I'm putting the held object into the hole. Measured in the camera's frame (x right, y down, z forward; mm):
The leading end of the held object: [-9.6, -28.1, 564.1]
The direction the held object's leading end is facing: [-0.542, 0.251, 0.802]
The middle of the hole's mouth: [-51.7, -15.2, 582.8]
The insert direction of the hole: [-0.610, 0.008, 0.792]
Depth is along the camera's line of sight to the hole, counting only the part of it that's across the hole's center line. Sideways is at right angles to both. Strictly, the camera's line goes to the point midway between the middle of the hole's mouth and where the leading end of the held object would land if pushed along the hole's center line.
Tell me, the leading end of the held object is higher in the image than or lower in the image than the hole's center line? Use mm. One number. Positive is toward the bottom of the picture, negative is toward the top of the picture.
-11

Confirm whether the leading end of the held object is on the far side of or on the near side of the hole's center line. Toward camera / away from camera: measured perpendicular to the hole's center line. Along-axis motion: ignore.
far side

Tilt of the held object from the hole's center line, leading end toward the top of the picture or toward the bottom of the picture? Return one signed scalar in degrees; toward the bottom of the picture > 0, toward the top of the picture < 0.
14

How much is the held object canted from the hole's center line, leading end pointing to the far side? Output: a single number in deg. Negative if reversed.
2
